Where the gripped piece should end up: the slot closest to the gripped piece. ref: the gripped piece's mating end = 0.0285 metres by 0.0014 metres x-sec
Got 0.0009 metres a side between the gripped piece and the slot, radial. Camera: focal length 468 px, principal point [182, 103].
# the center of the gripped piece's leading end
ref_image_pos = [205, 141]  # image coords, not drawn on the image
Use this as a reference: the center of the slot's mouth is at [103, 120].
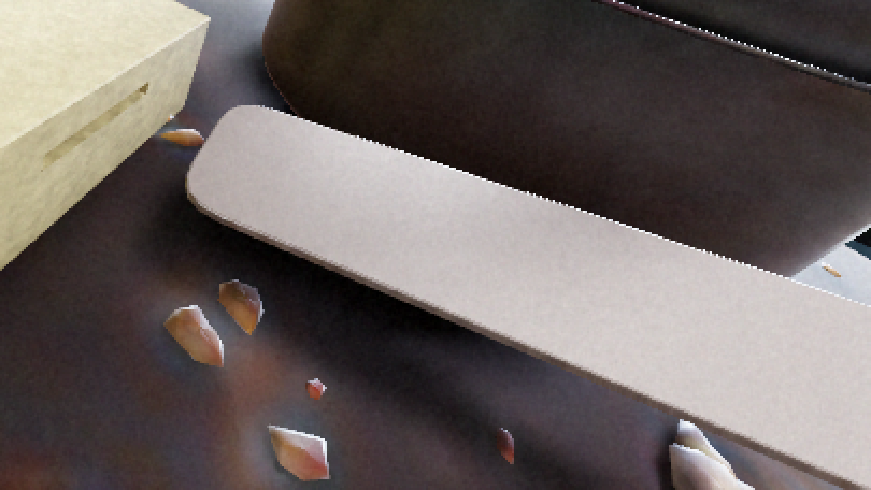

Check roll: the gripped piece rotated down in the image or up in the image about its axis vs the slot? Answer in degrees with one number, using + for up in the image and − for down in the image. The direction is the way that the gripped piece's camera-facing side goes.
-8
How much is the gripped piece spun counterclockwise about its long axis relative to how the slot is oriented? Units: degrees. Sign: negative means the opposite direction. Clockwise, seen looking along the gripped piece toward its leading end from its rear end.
8
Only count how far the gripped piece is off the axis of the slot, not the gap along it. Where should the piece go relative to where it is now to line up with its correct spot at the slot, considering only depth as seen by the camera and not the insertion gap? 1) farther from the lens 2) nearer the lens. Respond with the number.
2
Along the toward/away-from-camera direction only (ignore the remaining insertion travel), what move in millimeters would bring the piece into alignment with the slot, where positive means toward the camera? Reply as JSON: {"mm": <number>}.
{"mm": 2.6}
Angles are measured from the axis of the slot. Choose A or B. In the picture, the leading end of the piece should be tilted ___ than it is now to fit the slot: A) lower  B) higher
B
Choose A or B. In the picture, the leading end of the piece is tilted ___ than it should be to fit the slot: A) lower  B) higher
A
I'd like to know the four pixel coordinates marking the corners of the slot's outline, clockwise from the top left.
[43, 155], [149, 81], [146, 94], [41, 171]
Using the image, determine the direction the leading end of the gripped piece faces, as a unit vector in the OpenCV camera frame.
[-0.91, -0.32, 0.28]
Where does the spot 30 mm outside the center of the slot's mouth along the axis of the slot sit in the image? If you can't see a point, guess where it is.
[260, 205]
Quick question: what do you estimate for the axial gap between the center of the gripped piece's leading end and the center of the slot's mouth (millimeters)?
17.2
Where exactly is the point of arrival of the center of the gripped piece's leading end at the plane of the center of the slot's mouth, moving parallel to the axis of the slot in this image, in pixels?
[121, 97]
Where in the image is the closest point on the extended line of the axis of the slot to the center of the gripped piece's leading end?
[189, 166]
